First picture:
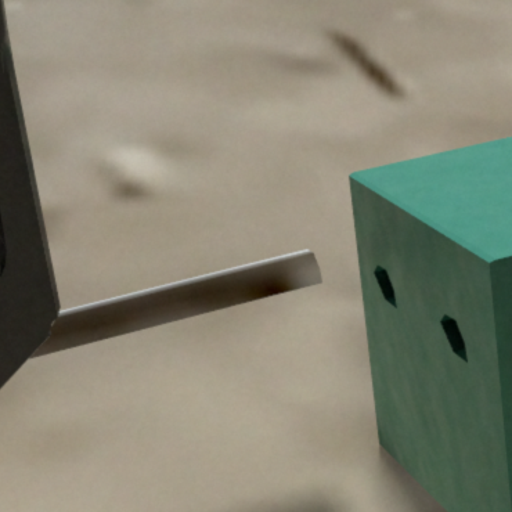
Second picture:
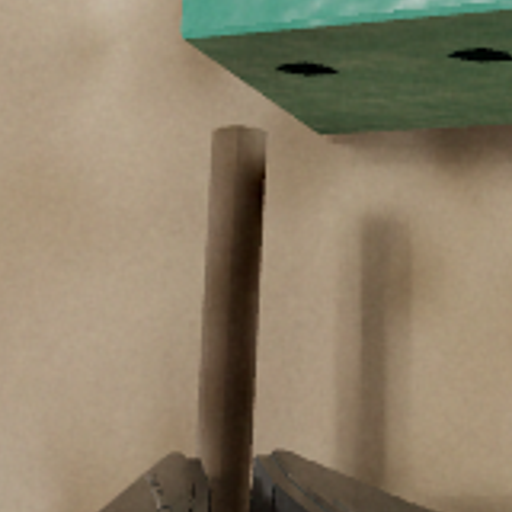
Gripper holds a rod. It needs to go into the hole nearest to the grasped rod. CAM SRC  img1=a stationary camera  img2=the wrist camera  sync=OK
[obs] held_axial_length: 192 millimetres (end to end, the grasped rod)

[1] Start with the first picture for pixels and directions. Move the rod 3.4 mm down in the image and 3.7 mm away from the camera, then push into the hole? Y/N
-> No. That move goes the wrong way. Move the rod 3.4 mm down in the image and 3.7 mm toward the camera. Then push it straight in.
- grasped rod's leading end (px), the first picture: [314, 265]
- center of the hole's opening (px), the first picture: [384, 283]
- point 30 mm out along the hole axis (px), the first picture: [94, 356]
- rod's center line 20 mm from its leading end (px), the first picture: [125, 313]
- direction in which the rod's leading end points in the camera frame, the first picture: [0.93, -0.20, 0.30]
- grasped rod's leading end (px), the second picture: [241, 129]
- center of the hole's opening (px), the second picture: [303, 69]
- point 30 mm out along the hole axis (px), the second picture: [286, 417]
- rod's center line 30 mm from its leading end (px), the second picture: [222, 481]
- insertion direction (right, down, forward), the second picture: [0.05, -0.99, 0.11]
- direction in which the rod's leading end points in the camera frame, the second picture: [0.05, -0.99, 0.10]
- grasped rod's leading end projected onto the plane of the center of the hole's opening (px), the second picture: [245, 67]
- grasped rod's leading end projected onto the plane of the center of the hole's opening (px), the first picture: [364, 253]
